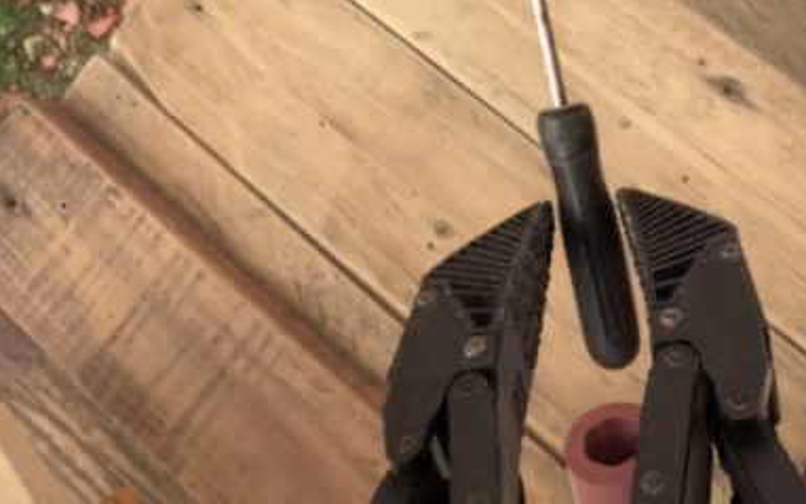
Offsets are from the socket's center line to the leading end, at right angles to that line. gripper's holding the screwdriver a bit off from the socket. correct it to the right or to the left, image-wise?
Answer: to the left

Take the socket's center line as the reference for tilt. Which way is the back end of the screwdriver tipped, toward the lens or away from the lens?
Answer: Away from the lens

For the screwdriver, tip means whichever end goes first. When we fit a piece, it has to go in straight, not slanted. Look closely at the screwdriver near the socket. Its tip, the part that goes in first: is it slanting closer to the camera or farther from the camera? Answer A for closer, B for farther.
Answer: A

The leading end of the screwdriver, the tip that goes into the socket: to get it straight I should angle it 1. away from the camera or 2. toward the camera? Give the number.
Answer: 1

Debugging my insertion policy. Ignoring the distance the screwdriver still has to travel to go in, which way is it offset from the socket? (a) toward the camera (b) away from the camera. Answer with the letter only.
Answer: a

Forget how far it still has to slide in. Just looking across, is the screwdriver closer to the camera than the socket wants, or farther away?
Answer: closer

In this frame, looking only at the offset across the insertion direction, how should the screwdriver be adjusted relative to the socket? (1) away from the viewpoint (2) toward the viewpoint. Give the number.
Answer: 1
